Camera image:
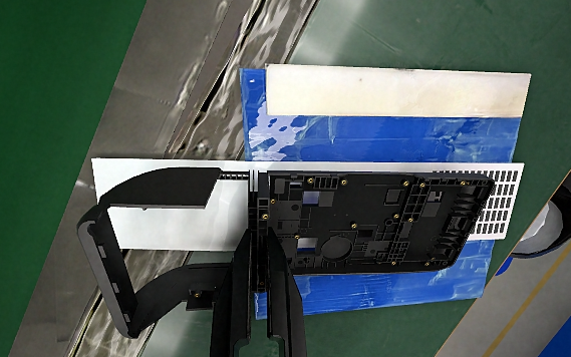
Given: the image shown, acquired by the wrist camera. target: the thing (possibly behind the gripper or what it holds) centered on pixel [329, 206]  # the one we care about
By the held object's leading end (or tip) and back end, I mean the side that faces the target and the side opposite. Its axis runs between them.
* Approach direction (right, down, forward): [-0.12, -0.23, 0.97]
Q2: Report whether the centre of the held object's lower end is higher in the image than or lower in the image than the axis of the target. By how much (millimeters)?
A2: Lower, 2.6 mm
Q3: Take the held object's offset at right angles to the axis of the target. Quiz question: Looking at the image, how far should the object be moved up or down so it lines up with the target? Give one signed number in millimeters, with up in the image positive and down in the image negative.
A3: +2.6 mm
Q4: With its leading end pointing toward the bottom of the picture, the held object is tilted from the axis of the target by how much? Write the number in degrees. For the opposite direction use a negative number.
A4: -14
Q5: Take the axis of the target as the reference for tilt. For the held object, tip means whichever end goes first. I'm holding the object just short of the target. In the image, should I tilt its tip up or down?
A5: Down
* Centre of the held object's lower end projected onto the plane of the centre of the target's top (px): [320, 209]
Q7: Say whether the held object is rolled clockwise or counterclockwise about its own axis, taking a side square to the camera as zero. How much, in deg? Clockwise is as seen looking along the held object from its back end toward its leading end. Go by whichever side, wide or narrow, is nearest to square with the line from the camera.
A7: Clockwise, 26°
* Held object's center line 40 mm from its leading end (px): [347, 268]
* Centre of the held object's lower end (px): [328, 220]
